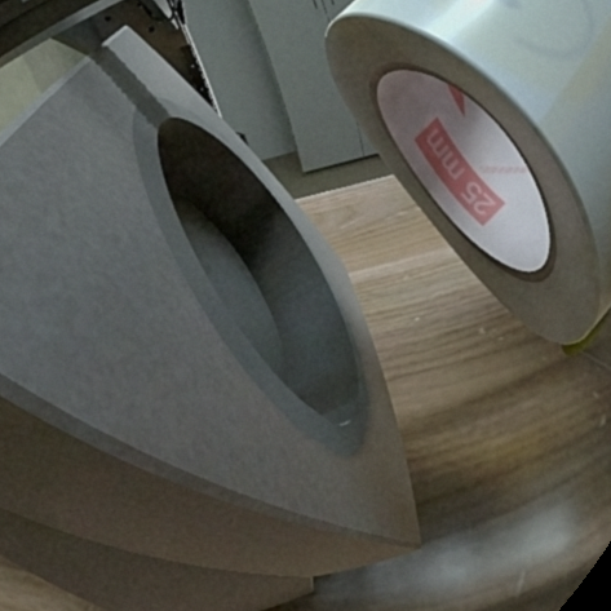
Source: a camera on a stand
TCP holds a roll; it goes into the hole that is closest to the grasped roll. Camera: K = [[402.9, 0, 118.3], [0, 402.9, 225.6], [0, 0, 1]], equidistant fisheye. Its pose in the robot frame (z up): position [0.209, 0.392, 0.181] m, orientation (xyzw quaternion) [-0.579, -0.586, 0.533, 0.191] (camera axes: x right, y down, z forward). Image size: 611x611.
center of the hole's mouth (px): [278, 257]
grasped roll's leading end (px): [452, 192]
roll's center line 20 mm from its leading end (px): [519, 120]
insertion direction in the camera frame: [-0.67, 0.55, 0.51]
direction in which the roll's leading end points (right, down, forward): [-0.69, 0.63, 0.36]
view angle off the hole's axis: 75°
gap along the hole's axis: 33.9 mm
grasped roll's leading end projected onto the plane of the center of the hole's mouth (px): [294, 298]

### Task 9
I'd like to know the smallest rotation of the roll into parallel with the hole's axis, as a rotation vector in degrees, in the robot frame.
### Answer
[-1, 4, -9]

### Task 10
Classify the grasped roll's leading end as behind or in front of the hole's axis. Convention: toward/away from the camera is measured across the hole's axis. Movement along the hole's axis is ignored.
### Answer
in front

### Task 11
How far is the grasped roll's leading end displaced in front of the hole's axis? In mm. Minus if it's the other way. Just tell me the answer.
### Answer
5.1

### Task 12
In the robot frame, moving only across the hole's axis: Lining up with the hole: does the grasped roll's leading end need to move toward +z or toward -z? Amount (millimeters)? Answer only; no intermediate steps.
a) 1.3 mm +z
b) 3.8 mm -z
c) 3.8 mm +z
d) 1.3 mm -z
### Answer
c

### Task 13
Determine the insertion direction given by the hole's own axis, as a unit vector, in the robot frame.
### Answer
[0.00, -0.92, -0.38]

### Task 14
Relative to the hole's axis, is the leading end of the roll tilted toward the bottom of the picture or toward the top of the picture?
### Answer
down

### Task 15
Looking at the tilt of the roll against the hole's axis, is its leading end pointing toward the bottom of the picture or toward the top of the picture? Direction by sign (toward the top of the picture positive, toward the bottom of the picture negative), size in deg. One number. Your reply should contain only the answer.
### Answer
-6

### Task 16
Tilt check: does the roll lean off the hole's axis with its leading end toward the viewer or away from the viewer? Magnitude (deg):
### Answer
toward, 8°

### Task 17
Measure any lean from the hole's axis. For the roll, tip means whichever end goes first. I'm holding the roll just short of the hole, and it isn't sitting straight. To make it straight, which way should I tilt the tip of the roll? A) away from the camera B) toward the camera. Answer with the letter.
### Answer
A

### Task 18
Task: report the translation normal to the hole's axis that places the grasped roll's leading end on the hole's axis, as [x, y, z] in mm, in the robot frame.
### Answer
[-8.9, -1.6, 3.8]
